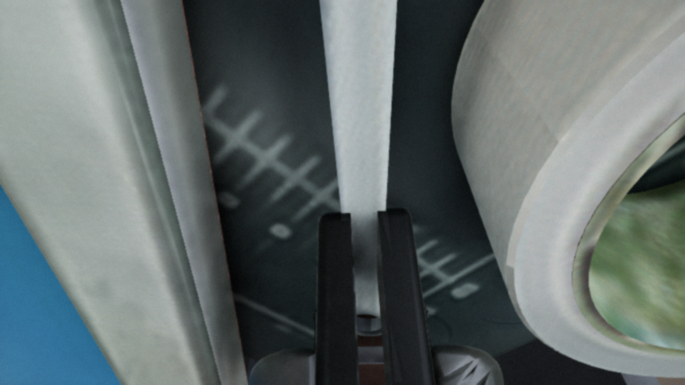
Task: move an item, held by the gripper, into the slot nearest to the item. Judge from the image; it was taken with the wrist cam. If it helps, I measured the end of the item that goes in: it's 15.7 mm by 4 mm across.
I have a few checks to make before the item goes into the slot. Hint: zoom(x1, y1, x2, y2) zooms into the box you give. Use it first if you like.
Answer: zoom(250, 145, 490, 385)
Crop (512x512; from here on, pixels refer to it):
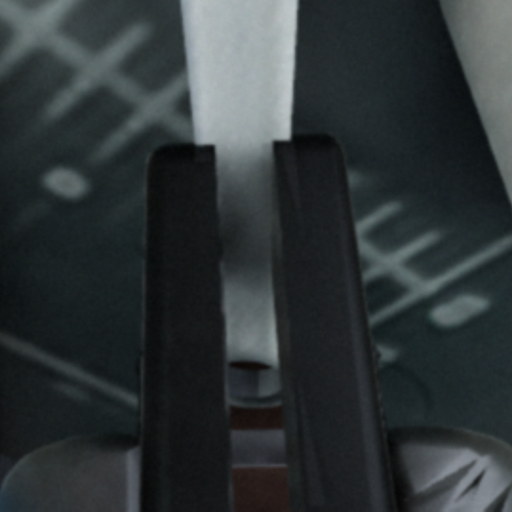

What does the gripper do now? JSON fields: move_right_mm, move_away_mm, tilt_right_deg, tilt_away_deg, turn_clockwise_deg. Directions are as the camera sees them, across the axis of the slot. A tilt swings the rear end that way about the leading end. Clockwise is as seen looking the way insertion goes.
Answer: {"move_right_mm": -0.2, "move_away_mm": -6.8, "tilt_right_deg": 0, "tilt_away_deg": 6, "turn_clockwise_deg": -6}

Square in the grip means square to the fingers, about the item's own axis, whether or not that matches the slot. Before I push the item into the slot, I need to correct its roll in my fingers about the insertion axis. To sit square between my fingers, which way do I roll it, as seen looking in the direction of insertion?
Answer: Counterclockwise

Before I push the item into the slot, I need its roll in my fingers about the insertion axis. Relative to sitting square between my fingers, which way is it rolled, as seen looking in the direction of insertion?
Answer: Clockwise
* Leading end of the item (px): (248, 394)
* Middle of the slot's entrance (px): (247, 448)
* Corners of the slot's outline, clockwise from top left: (186, 432), (306, 430), (309, 463), (186, 466)
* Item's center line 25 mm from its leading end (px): (246, 298)
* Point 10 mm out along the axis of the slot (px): (246, 408)
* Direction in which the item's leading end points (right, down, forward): [0.05, 0.70, 0.71]
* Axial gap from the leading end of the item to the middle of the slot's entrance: 2.4 mm
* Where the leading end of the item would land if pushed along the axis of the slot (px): (248, 403)
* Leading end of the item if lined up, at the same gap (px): (247, 439)
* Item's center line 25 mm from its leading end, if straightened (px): (247, 281)
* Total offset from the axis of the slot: 6.8 mm
